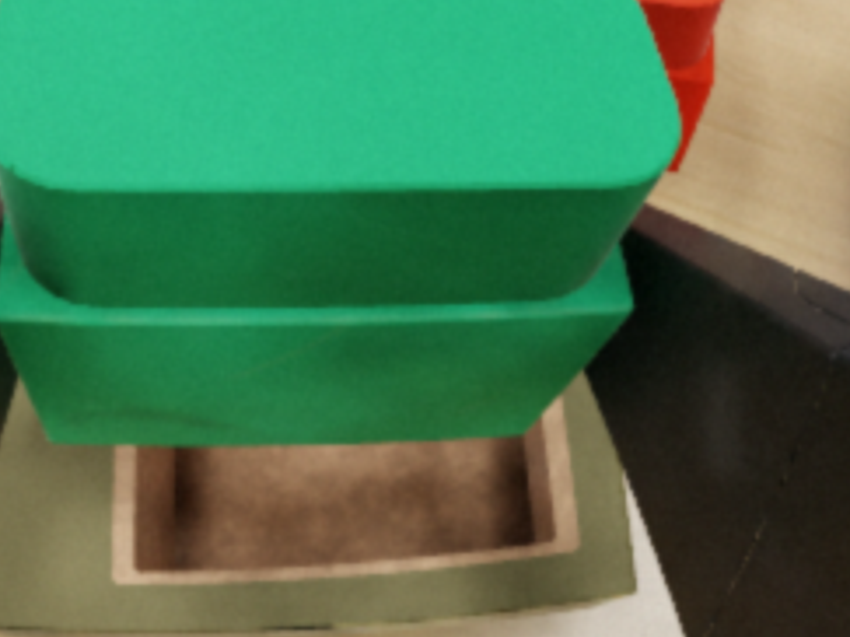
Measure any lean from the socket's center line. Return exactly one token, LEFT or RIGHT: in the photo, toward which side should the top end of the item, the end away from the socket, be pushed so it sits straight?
LEFT
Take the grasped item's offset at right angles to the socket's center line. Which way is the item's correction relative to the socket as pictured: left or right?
Right
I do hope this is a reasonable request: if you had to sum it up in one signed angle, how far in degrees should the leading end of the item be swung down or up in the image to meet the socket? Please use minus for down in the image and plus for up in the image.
+4°
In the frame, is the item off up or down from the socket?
up
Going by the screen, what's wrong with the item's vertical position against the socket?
It's high
